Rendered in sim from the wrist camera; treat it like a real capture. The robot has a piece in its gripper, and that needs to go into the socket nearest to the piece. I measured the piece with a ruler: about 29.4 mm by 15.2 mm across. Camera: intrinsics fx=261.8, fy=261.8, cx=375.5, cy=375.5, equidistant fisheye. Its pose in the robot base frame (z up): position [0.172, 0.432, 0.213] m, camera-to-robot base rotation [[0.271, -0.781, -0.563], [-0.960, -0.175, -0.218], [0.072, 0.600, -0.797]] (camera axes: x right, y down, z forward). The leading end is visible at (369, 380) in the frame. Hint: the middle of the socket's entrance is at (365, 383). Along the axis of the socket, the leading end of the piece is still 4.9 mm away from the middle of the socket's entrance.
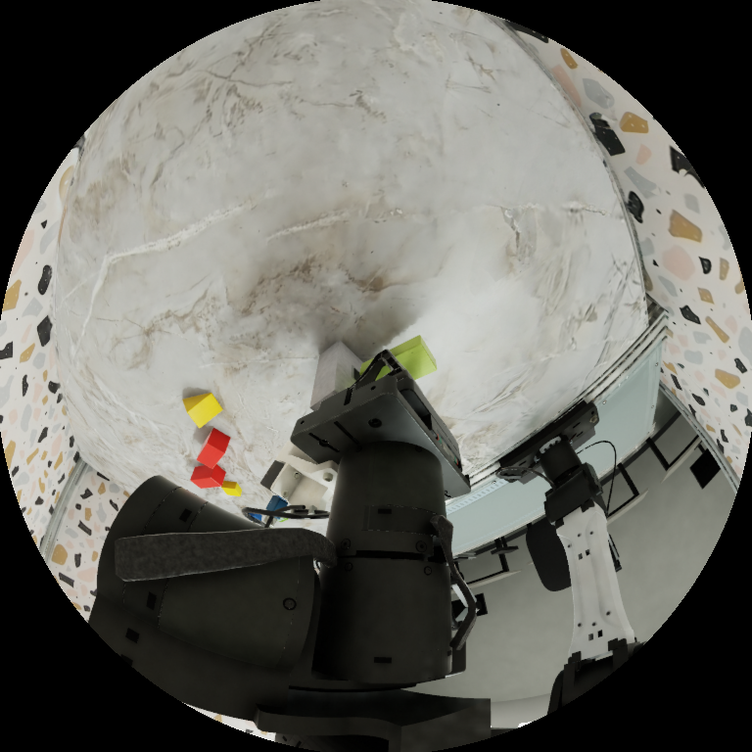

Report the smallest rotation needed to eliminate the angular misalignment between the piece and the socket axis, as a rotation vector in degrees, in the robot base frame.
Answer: [5, 7, 5]

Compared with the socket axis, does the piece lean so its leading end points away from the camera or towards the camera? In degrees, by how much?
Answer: away, 5°

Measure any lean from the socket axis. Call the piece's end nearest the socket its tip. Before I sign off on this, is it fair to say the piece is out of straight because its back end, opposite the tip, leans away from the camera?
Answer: No

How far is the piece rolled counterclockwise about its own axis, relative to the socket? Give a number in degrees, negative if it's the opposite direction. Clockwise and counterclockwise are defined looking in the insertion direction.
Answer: -5

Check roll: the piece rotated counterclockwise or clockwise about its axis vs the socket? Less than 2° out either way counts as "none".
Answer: clockwise

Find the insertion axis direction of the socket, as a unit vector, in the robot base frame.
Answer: [-0.81, 0.58, 0.00]

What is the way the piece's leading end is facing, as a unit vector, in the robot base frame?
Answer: [-0.76, 0.64, -0.14]

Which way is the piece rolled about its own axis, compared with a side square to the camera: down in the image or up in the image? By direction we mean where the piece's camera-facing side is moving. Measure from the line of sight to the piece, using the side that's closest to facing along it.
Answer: down

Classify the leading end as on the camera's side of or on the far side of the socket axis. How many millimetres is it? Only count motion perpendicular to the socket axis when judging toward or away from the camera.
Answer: Unclear from this view: probably between 6.0 mm to the camera's side and 4.0 mm to the far side. I'd look again from closer, or from another side.

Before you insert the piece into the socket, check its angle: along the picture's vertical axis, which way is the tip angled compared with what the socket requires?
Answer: Up

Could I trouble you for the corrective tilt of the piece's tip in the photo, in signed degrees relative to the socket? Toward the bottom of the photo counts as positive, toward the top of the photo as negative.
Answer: +8°

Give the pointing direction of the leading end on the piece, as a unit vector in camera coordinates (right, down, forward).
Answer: [-0.83, 0.39, 0.40]

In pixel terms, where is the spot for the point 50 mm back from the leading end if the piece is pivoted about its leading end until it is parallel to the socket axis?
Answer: (416, 348)

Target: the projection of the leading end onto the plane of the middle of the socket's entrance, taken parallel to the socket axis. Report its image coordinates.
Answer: (365, 383)
